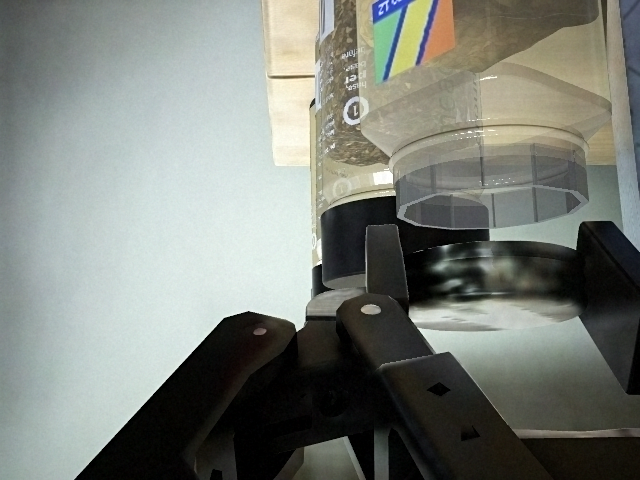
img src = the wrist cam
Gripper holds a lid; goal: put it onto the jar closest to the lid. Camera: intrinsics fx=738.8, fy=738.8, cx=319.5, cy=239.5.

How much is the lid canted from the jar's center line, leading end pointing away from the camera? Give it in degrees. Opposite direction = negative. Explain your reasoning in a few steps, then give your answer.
If it were straight, the lid would be seen about 81° from end-on
It's seen about 76° from end-on
Its back end leans 81 - 76 = 5° toward the camera, so its leading end points away from the camera
So: +5

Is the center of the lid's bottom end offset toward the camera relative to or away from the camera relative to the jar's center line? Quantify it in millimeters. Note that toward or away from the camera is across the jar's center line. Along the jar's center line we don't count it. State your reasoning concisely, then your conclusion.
Leading end at x=484, y=266, jar at x=489, y=210
Gap along the axis ≈ 8.5 mm
Pushed straight on, it lands at x=482, y=230
Its miss has a component of 20.3 px away from the camera
Scale that way ≈ 0.97 px/mm
Offset = 20.3 / 0.97 = 20.9 mm
So: Away, 20.9 mm
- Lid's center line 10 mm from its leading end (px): x=487, y=309
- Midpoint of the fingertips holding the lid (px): x=482, y=259
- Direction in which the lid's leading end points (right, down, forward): [0.00, -0.96, 0.28]
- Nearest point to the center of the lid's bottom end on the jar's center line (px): x=491, y=250
